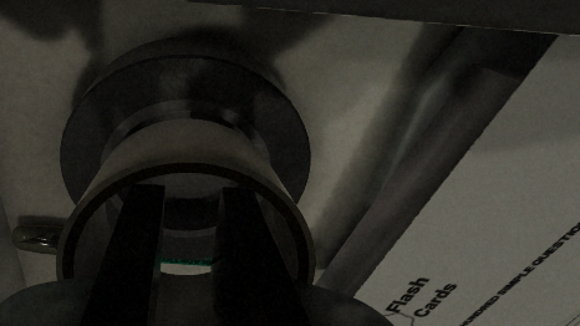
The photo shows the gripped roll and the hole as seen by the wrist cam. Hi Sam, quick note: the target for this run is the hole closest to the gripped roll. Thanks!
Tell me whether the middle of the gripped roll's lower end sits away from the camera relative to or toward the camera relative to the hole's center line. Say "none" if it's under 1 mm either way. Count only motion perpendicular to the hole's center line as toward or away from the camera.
Toward
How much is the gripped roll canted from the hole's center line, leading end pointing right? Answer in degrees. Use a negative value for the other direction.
-0.6
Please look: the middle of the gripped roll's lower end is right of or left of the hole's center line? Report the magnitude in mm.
Right, 0.4 mm
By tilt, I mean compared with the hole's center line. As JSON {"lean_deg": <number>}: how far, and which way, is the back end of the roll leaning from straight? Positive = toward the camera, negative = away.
{"lean_deg": 12.8}
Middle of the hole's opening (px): (186, 177)
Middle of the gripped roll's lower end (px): (186, 208)
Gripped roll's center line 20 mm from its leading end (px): (187, 264)
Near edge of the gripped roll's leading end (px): (188, 118)
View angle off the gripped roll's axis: 30.0°
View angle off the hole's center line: 37.4°
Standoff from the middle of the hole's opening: 26.1 mm
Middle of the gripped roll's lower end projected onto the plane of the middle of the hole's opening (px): (187, 150)
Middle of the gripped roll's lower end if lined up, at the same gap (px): (184, 239)
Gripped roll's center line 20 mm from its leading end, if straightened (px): (185, 282)
